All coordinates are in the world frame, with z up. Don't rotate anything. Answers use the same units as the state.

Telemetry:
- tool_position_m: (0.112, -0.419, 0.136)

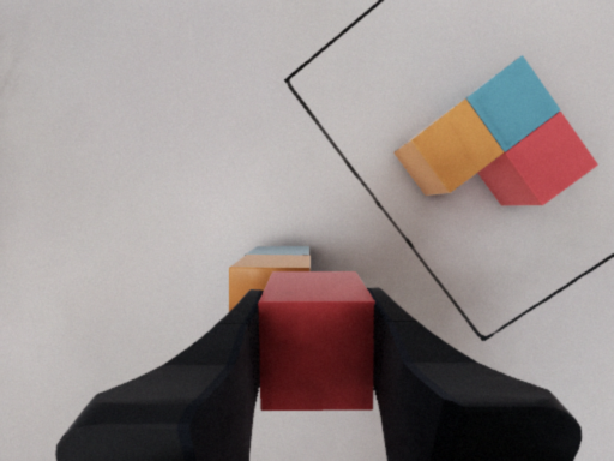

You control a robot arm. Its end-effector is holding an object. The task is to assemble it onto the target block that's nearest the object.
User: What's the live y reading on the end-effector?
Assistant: -0.419 m

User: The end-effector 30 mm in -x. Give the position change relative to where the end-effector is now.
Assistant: (-0.030, 0.000, 0.000)
